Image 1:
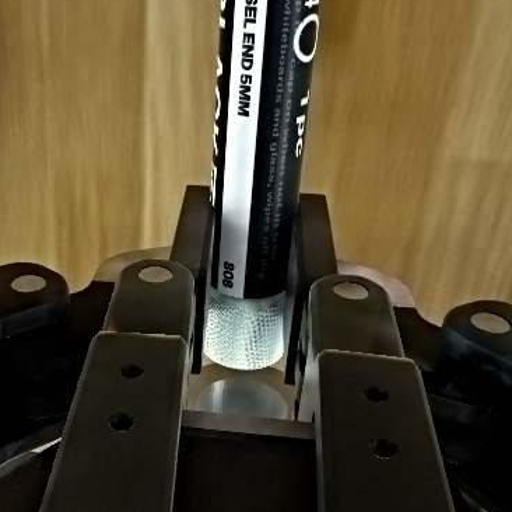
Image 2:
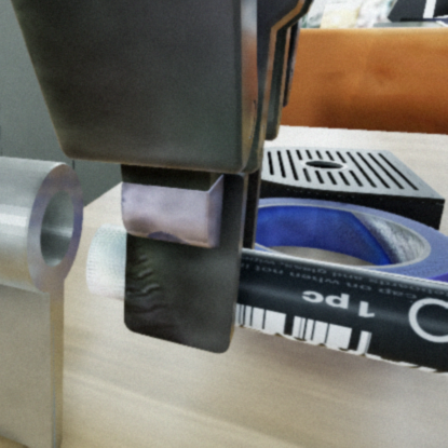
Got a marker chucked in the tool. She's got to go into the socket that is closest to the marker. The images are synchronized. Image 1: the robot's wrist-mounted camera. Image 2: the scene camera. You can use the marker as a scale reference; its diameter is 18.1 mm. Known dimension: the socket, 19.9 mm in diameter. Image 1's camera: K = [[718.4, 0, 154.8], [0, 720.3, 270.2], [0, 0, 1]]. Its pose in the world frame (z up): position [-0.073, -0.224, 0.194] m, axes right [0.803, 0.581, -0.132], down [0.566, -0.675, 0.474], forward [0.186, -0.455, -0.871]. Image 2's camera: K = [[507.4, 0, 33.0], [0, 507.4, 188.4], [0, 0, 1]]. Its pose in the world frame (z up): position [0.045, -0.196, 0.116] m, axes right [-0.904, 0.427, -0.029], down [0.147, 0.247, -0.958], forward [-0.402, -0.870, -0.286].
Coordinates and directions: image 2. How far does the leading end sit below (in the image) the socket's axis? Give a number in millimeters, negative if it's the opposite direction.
+6

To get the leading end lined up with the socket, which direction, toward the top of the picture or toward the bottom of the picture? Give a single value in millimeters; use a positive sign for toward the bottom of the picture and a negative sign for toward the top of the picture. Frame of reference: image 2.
-6

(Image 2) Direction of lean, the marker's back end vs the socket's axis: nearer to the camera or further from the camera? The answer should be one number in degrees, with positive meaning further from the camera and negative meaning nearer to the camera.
-1

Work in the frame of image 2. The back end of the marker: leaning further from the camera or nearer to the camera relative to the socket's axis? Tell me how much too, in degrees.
nearer, 1°

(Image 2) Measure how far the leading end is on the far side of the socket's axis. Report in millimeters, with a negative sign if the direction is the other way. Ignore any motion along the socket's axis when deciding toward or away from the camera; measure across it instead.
+3

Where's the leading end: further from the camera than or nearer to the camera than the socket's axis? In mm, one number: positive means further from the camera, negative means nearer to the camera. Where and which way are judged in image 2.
+3
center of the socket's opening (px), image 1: [241, 406]
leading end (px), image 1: [242, 346]
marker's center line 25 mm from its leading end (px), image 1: [250, 243]
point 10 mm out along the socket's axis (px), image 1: [243, 368]
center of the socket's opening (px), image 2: [58, 228]
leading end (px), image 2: [100, 258]
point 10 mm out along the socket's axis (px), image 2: [94, 234]
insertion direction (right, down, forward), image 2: [-0.88, -0.11, 0.46]
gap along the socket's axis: 11 mm
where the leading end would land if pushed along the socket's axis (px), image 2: [59, 250]
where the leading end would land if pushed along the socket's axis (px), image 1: [239, 387]

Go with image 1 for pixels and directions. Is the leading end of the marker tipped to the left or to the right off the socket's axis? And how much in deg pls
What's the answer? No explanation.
left, 1°

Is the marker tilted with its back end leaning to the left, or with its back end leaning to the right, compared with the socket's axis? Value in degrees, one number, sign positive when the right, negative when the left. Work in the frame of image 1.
+1
